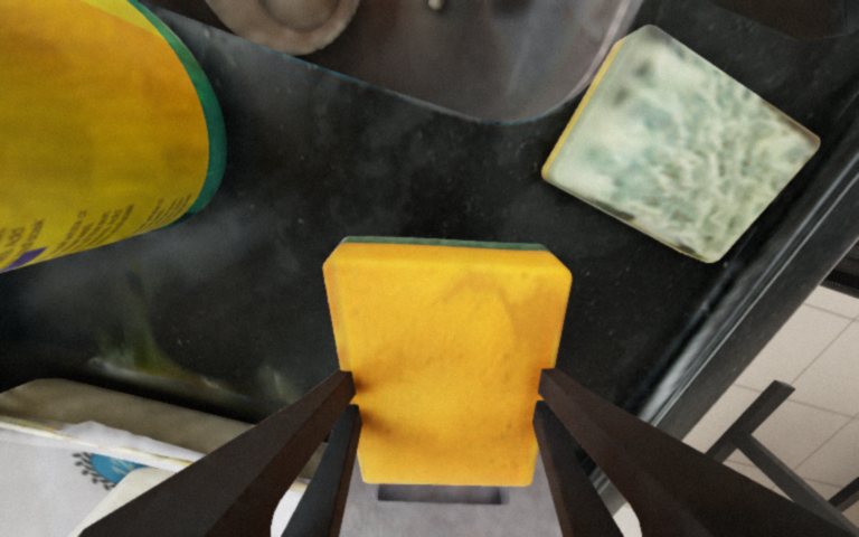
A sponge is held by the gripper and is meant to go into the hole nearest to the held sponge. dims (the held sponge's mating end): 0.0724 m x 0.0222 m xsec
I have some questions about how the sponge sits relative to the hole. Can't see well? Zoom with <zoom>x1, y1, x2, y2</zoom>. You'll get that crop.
<zoom>220, 87, 670, 537</zoom>
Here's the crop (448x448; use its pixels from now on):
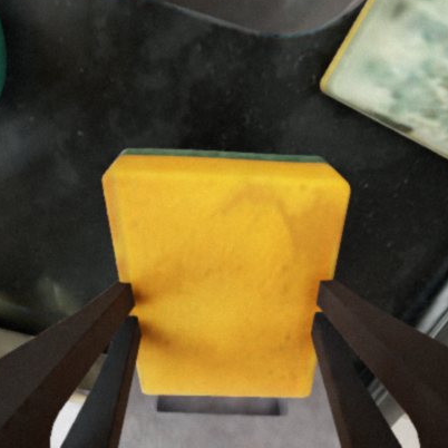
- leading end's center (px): (224, 372)
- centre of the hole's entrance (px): (221, 387)
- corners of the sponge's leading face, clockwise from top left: (152, 348), (295, 350), (308, 399), (142, 396)
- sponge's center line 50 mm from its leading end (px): (226, 291)

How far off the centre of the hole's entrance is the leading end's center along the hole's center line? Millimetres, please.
Unclear when looking along the axis: about 27 to 49 mm. A look from the side would settle it.
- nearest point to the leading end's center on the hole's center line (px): (229, 362)
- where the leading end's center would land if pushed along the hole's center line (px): (216, 396)

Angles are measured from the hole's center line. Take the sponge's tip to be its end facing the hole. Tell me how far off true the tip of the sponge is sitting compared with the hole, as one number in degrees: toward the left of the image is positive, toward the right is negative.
-4°

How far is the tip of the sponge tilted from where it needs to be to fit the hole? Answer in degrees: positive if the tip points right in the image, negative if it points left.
+4°

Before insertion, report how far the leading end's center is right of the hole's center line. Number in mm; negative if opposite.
-2.7

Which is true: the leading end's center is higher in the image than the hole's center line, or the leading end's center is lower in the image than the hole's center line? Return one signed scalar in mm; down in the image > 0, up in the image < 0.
+4.1

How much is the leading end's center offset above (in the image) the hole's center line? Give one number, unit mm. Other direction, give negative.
-4.1

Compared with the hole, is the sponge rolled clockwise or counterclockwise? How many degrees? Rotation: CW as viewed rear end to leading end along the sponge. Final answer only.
clockwise, 1°

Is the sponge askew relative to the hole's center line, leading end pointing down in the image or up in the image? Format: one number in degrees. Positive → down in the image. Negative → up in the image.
+16

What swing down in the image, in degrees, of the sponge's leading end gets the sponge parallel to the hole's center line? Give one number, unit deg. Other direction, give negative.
-16
